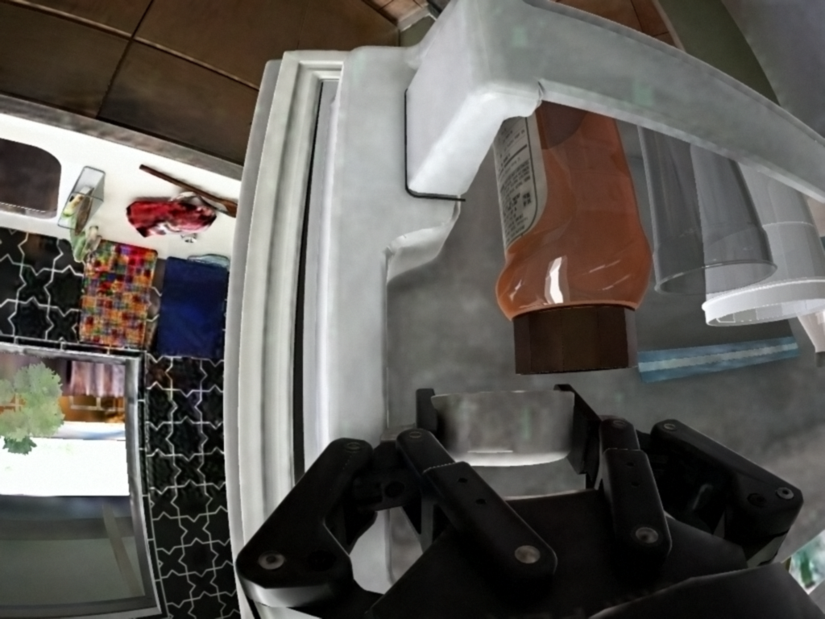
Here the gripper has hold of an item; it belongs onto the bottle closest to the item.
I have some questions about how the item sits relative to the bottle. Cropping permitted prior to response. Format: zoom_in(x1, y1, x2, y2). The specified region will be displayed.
zoom_in(280, 160, 700, 580)
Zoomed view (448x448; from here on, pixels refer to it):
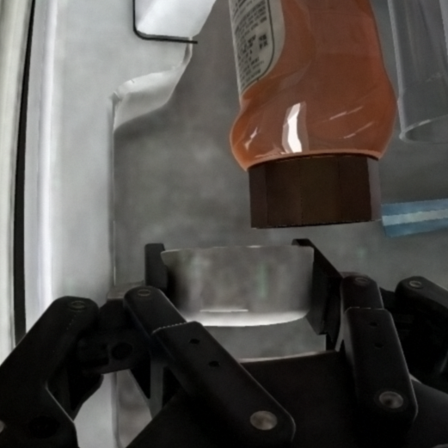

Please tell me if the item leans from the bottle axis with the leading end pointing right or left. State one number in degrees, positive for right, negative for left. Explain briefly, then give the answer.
Leading end at (237,251)
20 mm back along its center line: (237,307)
If it were straight, that would be at (237,307)
The difference has a component of 0.2 px right
At about 2.82 px/mm, that's 0.2 / 2.82 = 0.1 mm
Its rear end leans asin(0.1 / 20) = 0° that way
Answer: 0

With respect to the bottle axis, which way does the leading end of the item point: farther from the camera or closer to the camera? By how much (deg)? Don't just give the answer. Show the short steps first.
If it were straight, the item would be seen about 92° from end-on
It's seen about 87° from end-on
Its rear end leans 92 - 87 = 5° closer to the camera, so its leading end points farther from the camera
Answer: Farther, 5°

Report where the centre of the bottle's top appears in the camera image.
(315,225)

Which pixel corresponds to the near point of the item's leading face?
(228,246)

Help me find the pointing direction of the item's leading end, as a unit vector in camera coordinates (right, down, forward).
[0.01, -0.96, 0.27]

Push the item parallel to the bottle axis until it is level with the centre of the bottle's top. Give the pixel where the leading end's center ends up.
(236,229)
